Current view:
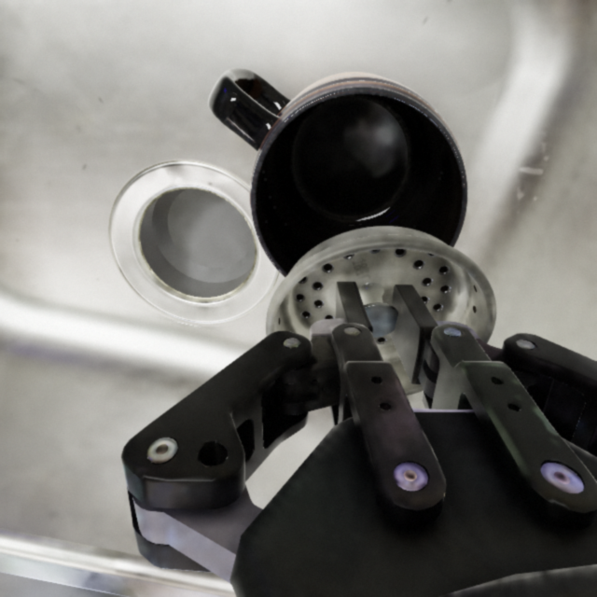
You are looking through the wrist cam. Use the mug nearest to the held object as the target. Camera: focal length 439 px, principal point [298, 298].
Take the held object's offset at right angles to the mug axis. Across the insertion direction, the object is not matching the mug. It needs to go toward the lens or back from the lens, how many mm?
Toward the lens, 31.7 mm.

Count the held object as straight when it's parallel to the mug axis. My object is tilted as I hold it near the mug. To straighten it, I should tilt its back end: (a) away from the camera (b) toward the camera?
b

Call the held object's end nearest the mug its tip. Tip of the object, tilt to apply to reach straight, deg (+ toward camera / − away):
-15°
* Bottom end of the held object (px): [371, 291]
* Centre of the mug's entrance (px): [357, 208]
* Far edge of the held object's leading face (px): [380, 343]
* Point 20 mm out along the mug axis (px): [360, 225]
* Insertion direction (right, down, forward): [0.07, -0.47, 0.88]
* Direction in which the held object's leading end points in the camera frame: [0.01, -0.68, 0.73]
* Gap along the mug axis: 10.2 mm
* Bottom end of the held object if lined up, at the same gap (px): [358, 216]
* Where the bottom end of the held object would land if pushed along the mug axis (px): [369, 280]
